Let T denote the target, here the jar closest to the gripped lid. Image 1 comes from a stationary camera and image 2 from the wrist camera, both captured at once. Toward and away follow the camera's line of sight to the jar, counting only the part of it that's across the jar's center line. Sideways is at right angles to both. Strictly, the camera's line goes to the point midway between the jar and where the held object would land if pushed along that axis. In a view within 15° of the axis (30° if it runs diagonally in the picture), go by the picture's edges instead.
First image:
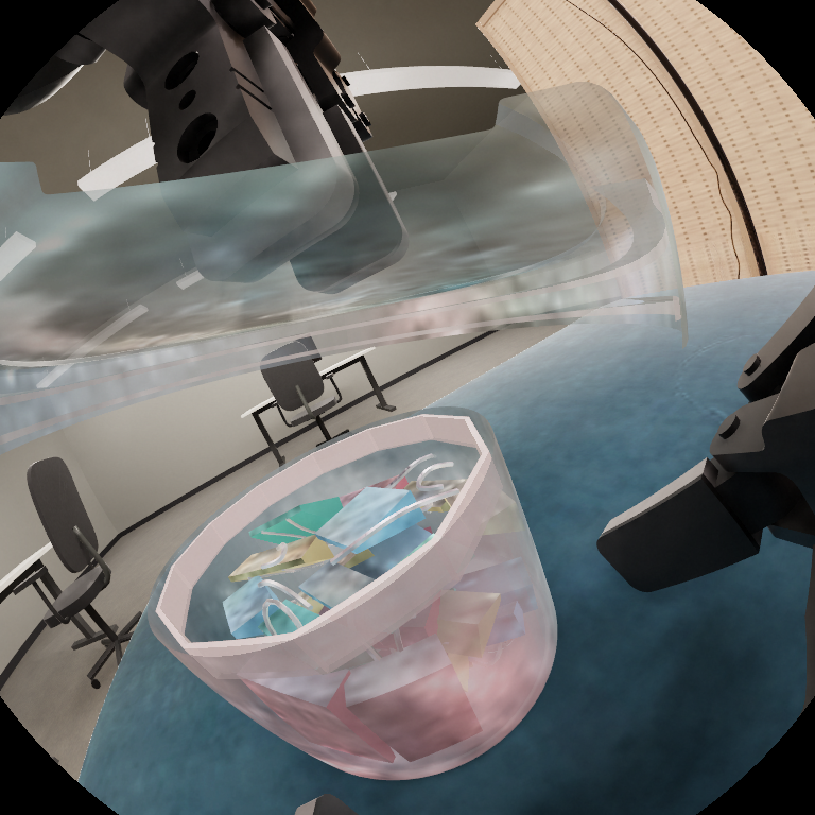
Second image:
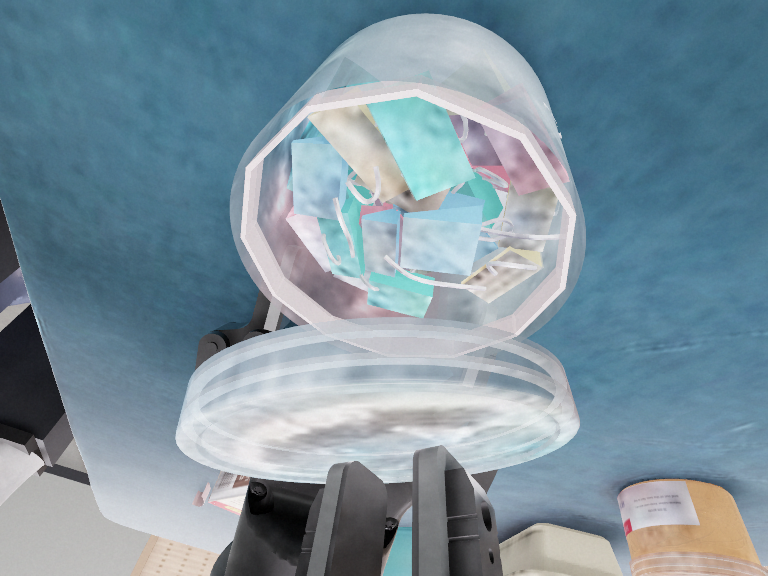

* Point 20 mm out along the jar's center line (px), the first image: (264, 433)
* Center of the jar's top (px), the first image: (305, 502)
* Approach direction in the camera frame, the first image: [0.42, 0.88, 0.22]
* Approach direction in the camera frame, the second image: [0.17, -0.70, 0.70]
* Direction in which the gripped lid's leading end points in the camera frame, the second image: [-0.04, -0.82, 0.57]
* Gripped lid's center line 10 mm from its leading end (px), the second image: (380, 443)
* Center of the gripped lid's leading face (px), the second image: (379, 407)
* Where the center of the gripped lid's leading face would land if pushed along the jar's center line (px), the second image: (394, 328)

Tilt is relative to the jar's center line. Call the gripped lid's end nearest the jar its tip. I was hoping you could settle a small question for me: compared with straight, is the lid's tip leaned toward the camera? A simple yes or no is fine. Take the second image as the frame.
Yes

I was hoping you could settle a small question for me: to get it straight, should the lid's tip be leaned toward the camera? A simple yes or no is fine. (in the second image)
No
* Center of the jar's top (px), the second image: (397, 262)

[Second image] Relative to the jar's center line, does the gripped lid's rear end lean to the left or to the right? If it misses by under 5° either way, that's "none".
Right

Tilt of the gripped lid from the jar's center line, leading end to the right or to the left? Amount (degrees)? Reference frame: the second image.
Left, 13°
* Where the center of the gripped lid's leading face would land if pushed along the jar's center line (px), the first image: (376, 518)
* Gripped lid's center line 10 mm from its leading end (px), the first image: (284, 306)
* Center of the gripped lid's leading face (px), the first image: (295, 368)
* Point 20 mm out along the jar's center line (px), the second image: (386, 314)

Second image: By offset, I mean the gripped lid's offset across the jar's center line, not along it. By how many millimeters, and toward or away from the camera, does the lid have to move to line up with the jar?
29.9 mm toward the camera.

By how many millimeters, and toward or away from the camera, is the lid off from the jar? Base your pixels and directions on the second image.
29.9 mm away from the camera.
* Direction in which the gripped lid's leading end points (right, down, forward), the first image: [0.16, 0.97, 0.21]

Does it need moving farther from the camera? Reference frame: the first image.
Yes.

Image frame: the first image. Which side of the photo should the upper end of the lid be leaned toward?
The left.

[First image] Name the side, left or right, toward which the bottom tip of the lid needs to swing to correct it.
right
